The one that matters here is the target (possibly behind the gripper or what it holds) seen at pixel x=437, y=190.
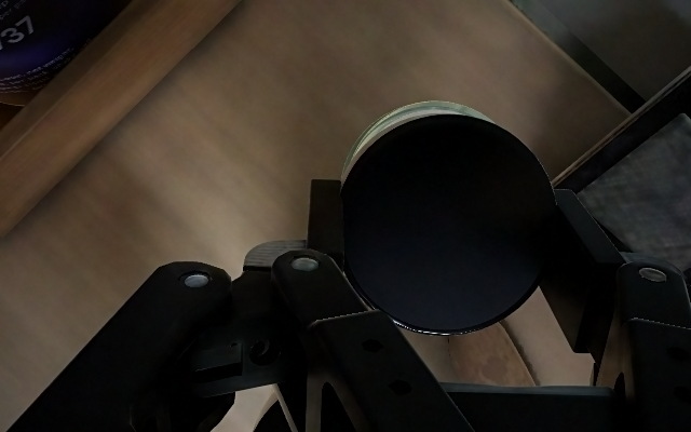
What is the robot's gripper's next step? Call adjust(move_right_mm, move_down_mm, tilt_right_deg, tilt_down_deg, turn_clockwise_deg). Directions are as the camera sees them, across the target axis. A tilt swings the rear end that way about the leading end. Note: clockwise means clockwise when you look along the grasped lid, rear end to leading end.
adjust(0.9, -7.9, 0, -12, 0)

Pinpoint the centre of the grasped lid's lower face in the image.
[438, 220]

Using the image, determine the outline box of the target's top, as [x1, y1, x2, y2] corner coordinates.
[347, 100, 527, 280]

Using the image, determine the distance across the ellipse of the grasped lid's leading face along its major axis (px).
213

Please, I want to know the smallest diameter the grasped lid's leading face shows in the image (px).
207

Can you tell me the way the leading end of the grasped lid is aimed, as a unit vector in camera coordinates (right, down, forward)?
[-0.03, -0.14, 0.99]

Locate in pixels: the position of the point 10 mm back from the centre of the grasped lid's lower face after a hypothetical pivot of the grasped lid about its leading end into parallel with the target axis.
[445, 217]

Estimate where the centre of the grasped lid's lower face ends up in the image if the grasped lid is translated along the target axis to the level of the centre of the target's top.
[434, 221]
